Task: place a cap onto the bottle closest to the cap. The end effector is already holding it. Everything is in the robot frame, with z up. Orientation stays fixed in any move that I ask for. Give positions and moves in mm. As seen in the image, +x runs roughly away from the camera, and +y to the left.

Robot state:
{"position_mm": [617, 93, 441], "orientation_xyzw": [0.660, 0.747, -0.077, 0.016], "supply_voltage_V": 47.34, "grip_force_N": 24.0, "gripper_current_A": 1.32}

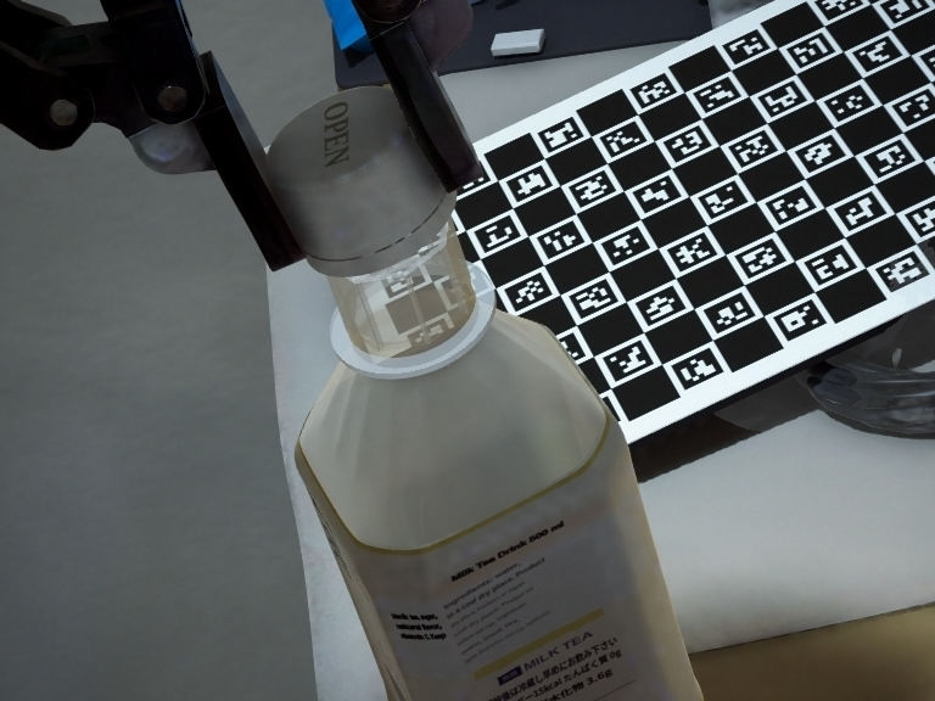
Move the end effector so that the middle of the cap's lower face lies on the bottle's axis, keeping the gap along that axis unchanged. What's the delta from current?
[0, 0, 0]
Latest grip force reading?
24.0 N
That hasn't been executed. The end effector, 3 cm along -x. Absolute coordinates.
[587, 93, 441]
